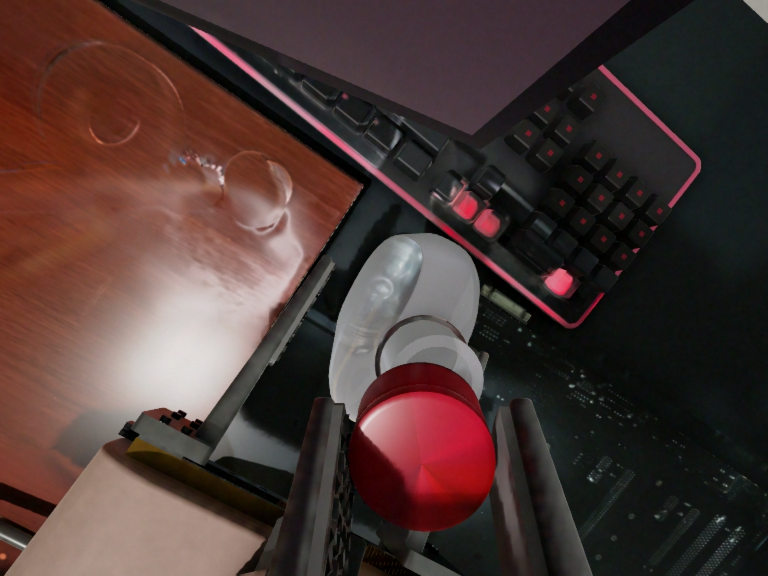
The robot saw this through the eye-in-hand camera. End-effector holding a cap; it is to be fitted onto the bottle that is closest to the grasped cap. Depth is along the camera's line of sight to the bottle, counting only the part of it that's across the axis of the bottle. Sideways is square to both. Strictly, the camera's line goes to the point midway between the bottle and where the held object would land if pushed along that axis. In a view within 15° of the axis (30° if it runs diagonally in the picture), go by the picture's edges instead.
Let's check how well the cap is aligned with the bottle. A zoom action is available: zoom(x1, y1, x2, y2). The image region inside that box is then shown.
zoom(260, 310, 520, 570)
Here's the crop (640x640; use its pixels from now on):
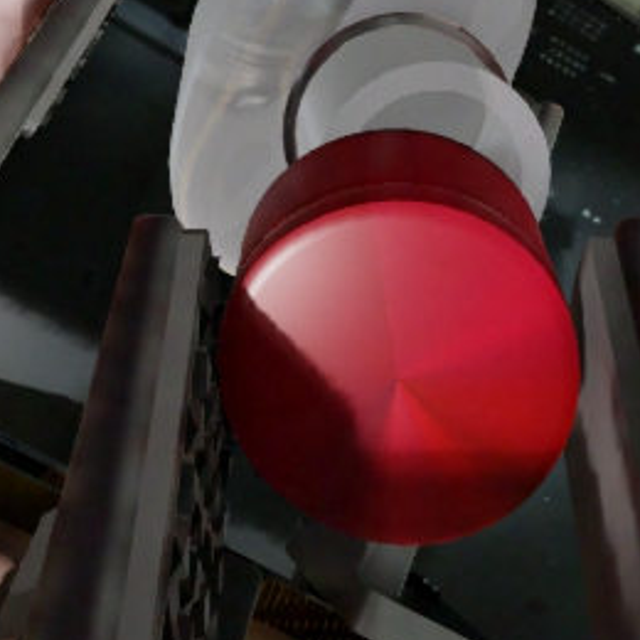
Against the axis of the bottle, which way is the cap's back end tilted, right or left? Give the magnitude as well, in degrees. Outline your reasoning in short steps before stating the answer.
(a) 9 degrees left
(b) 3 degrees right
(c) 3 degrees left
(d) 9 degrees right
Leading end at (393, 278)
10 mm back along its center line: (396, 330)
If it were straight, that would be at (415, 329)
The difference has a component of 16.9 px left
At about 11.38 px/mm, that's 16.9 / 11.38 = 1.5 mm
Its back end leans asin(1.5 / 10) = 9° that way, so its leading end points right
Final answer: a
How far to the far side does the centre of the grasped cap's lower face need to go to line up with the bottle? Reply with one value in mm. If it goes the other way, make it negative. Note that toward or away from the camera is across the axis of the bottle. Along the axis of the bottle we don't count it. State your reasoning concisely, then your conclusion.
Leading end at (393, 278), bottle at (433, 179)
Gap along the axis ≈ 5.9 mm
Pushed straight on, it lands at (383, 253)
Its miss has a component of 40.8 px to the far side
Scale that way ≈ 9.09 px/mm
Offset = 40.8 / 9.09 = 4.5 mm
Final answer: -4.5
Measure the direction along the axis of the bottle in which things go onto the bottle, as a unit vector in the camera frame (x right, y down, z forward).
[-0.10, -0.11, 0.99]
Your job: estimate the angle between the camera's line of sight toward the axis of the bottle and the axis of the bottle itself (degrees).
24
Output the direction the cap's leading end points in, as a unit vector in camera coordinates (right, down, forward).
[0.07, -0.12, 0.99]
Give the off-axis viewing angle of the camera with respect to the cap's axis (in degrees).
25
